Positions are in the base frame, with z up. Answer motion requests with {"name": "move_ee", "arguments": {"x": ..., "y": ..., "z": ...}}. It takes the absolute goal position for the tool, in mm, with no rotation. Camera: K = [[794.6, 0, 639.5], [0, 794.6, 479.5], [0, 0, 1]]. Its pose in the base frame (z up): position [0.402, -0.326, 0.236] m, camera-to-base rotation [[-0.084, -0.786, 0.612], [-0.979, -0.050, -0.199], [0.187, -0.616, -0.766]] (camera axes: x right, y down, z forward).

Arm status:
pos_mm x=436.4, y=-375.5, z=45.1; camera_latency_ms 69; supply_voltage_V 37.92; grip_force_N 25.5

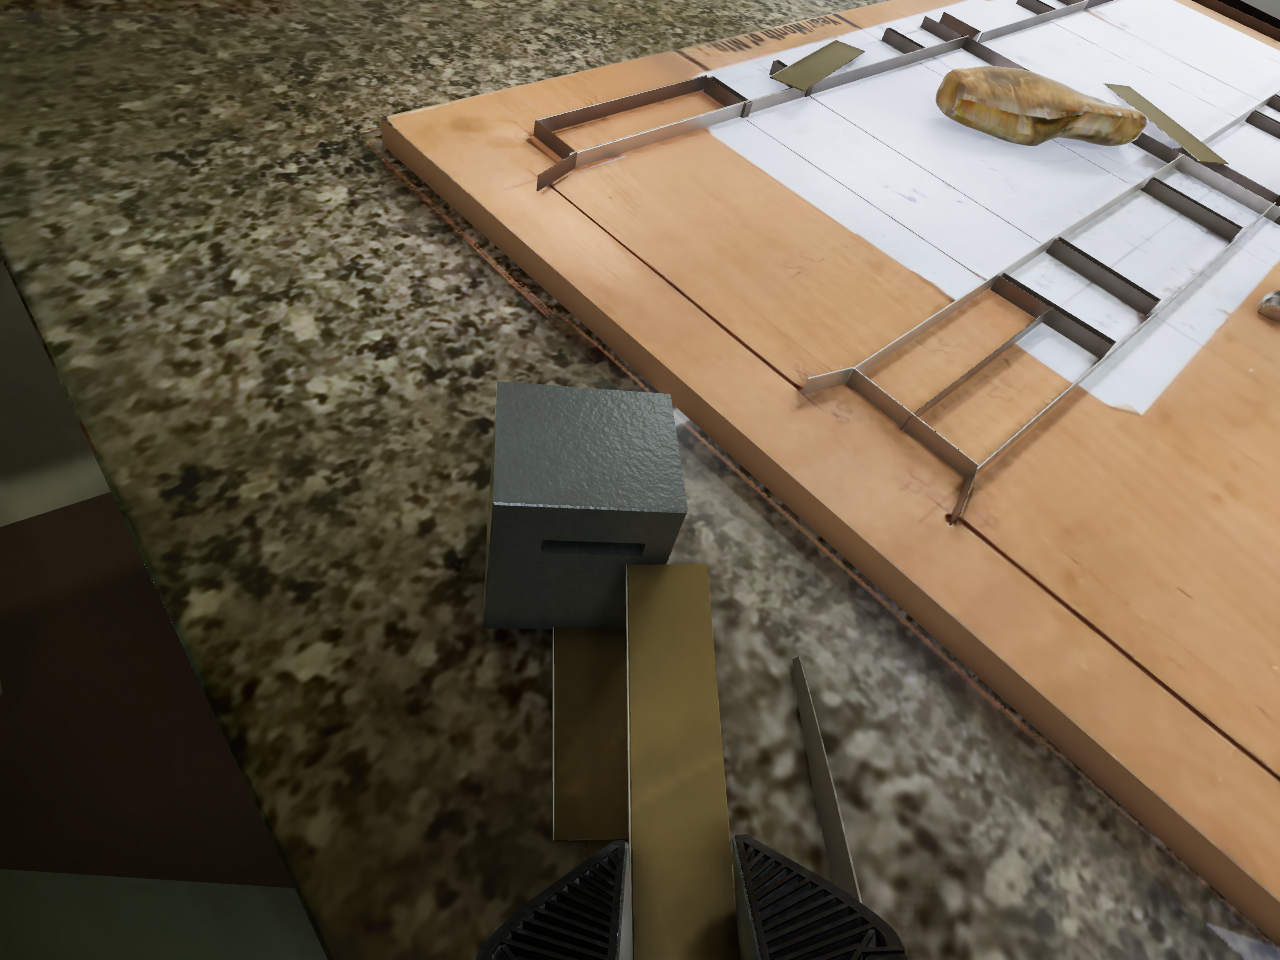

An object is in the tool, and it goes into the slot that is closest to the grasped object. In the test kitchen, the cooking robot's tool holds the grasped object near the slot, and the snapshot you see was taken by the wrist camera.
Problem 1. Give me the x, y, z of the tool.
x=436.4, y=-375.5, z=45.1
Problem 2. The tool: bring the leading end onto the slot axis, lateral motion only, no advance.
{"name": "move_ee", "arguments": {"x": 436.4, "y": -353.4, "z": 49.7}}
